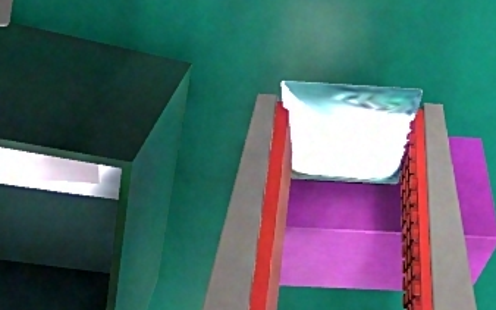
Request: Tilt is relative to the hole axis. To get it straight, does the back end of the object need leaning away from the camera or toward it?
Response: Away from the camera
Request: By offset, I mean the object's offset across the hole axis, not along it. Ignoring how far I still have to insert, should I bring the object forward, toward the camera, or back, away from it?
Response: I should bring it back.
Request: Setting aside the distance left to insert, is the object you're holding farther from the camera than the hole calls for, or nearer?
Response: Nearer
